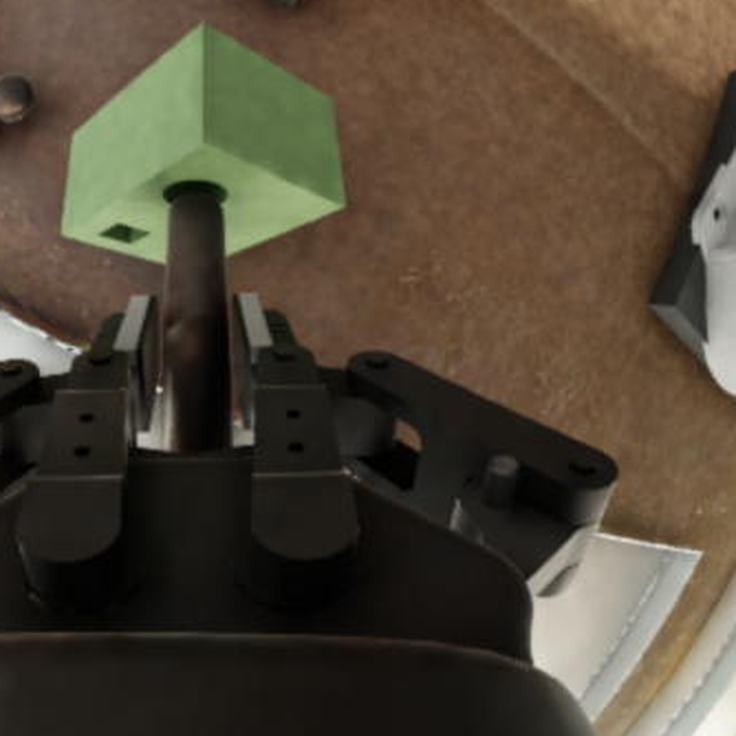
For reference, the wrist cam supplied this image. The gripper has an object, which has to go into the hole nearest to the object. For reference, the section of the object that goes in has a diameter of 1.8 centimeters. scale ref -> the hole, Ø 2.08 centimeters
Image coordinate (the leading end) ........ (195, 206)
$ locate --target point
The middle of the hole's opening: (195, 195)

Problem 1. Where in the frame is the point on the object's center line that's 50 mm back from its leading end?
(196, 352)
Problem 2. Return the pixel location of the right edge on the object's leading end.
(221, 207)
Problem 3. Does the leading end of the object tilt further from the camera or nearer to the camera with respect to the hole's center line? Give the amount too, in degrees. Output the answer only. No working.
further, 12°
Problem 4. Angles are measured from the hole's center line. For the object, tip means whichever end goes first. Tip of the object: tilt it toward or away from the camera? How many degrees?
Toward, 12°
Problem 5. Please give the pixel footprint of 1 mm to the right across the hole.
3.1
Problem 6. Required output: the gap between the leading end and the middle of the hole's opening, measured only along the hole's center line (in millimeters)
2.5 mm
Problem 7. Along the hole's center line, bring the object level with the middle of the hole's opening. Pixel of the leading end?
(196, 200)
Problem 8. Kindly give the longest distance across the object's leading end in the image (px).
51 px
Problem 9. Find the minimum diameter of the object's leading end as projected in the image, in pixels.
31 px
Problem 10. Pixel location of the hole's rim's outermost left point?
(162, 195)
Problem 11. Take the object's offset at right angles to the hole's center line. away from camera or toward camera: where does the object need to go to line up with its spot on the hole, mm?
toward camera, 3.4 mm
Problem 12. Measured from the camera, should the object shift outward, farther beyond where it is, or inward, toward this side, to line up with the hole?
Inward
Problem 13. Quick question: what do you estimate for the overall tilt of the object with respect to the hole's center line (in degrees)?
12°
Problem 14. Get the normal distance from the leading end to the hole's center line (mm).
3.4 mm
